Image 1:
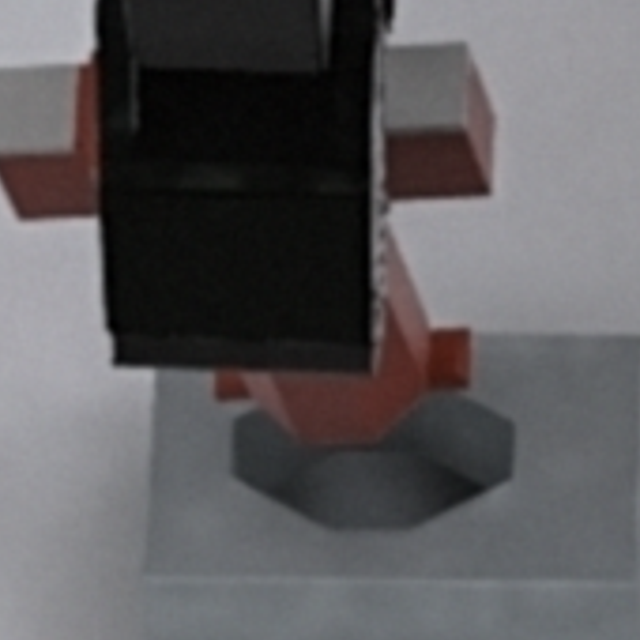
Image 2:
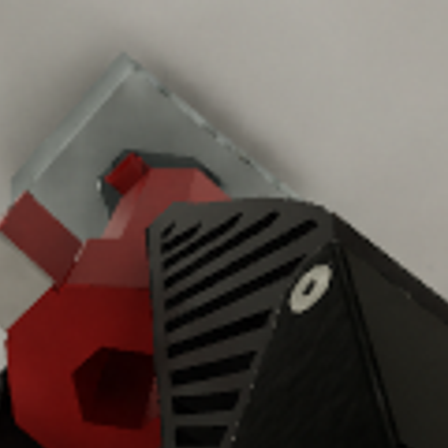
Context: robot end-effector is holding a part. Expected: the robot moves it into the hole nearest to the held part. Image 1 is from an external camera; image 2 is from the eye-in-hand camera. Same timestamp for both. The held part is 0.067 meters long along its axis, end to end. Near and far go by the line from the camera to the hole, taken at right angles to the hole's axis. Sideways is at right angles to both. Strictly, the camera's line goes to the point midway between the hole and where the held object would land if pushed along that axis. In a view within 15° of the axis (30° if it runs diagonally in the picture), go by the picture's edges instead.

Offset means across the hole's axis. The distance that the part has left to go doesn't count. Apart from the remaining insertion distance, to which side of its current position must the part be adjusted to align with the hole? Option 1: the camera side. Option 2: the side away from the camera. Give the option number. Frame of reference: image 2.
2
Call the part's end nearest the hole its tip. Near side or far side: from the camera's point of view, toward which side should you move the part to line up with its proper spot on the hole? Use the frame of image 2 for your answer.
Far side
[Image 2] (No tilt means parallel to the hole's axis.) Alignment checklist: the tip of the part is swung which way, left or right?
right
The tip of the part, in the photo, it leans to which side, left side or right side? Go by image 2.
right
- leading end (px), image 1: (346, 372)
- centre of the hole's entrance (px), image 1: (372, 449)
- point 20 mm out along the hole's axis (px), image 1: (365, 339)
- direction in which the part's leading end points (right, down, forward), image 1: [0.24, 0.42, 0.87]
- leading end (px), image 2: (178, 214)
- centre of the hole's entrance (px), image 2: (172, 215)
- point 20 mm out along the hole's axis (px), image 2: (188, 247)
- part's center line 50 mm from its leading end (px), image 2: (139, 333)
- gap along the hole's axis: 10.9 mm
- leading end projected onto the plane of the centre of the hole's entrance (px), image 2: (170, 198)
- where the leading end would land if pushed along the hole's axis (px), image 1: (350, 432)
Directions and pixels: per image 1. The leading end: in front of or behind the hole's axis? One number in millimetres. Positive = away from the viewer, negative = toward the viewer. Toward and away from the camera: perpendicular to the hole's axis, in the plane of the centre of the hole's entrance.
+2.6
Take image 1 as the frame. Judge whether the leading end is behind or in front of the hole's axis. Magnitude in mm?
behind, 2.6 mm
